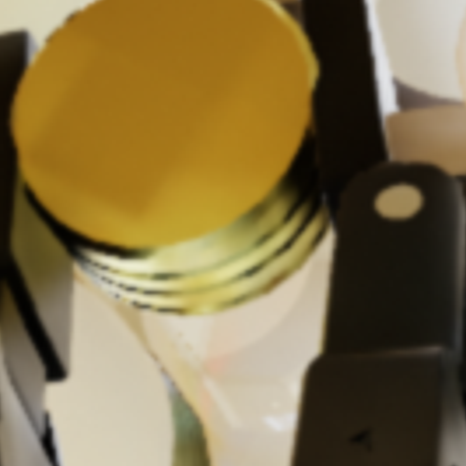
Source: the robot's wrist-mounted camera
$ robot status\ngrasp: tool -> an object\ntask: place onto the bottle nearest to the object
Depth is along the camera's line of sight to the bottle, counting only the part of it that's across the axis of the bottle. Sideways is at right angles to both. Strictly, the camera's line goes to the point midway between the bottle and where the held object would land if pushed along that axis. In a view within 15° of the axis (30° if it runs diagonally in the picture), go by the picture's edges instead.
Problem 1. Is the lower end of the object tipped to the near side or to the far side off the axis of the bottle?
far side

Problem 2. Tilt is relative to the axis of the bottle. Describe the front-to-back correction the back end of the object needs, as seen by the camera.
Leaning away from the camera

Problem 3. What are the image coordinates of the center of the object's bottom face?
(200, 175)

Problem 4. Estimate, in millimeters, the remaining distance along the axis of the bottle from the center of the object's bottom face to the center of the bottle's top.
22.6 mm

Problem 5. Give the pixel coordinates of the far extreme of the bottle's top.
(212, 192)

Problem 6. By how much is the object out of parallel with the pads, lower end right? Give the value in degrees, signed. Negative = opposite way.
1.1

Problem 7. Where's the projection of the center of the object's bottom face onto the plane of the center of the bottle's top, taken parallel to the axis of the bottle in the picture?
(254, 272)

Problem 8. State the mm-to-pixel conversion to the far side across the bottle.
6.7

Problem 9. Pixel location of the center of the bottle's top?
(263, 282)

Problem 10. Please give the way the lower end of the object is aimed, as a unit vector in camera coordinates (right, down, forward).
[0.18, 0.47, 0.87]

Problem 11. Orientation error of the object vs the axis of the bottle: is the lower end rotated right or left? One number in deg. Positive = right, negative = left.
0.0

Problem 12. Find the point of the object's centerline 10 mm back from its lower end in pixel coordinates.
(178, 137)

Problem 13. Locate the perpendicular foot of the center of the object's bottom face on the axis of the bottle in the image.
(209, 186)

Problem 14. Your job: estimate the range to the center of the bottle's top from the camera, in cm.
20.8 cm

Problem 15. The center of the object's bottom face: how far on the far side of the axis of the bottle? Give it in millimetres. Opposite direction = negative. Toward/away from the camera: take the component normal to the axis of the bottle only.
2.0

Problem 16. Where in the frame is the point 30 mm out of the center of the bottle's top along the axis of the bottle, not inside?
(189, 150)

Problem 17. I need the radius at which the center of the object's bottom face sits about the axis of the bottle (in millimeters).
2.0 mm
